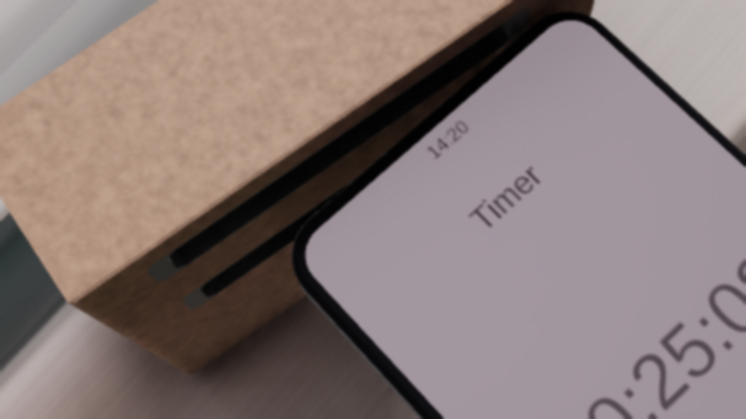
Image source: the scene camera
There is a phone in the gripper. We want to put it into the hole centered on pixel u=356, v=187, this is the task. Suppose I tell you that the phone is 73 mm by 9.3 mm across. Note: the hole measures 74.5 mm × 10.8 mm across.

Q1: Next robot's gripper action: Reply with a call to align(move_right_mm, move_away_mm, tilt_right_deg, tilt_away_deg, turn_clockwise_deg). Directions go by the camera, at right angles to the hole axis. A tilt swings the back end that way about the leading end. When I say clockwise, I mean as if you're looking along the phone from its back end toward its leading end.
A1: align(-17.5, 22.4, -7, 0, -2)
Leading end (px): (424, 125)
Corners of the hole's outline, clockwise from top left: (198, 288), (505, 74), (503, 93), (209, 298)
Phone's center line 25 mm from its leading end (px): (520, 221)
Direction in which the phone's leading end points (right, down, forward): [-0.67, -0.70, 0.26]
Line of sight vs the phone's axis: 74°
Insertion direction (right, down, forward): [-0.58, -0.78, 0.25]
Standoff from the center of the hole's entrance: 5 mm
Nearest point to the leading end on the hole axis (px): (370, 205)
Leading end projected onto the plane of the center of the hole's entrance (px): (408, 105)
